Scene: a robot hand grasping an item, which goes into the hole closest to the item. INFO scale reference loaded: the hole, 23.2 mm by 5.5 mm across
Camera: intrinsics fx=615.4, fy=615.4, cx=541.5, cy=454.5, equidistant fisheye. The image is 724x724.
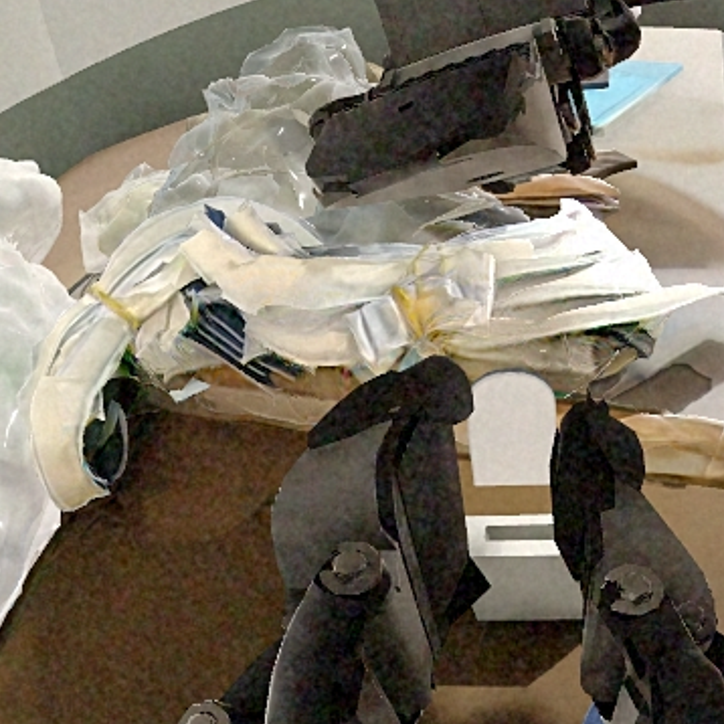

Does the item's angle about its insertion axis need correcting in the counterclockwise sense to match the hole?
No.
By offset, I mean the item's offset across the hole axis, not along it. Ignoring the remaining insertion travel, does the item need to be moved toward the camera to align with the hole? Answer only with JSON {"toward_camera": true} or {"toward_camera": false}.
{"toward_camera": false}
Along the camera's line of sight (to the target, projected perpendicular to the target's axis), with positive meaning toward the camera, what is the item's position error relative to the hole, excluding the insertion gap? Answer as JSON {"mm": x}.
{"mm": 5.8}
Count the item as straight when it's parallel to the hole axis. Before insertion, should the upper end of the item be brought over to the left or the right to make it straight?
left
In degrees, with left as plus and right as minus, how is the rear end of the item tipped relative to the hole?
-4°
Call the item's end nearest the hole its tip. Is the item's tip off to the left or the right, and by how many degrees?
The left, 4°
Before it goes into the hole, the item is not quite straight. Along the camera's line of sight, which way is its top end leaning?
Toward the camera
